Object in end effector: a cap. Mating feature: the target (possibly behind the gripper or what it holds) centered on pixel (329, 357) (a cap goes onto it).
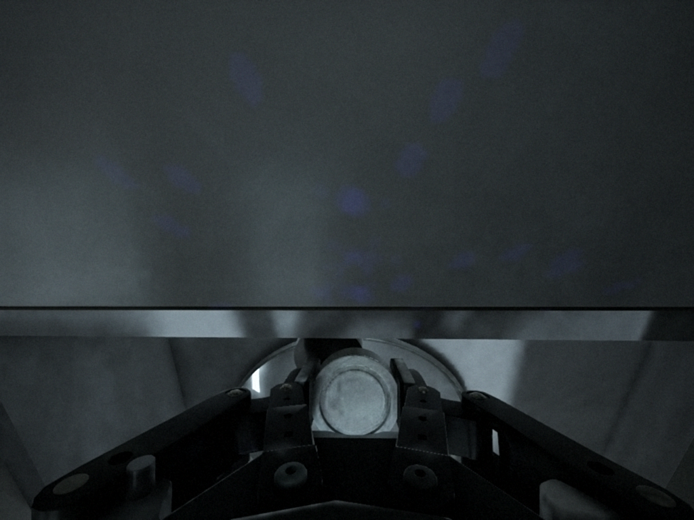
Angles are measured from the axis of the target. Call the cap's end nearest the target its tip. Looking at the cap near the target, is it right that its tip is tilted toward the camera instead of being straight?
No
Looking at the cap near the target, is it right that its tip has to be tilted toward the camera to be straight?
Yes
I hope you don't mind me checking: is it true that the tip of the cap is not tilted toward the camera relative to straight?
Yes
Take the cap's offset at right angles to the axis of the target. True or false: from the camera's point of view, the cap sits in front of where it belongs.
True
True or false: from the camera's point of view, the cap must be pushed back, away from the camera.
True
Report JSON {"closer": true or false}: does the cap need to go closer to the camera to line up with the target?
{"closer": false}
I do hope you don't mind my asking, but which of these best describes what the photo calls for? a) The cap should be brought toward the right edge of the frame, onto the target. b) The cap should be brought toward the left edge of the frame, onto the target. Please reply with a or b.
b
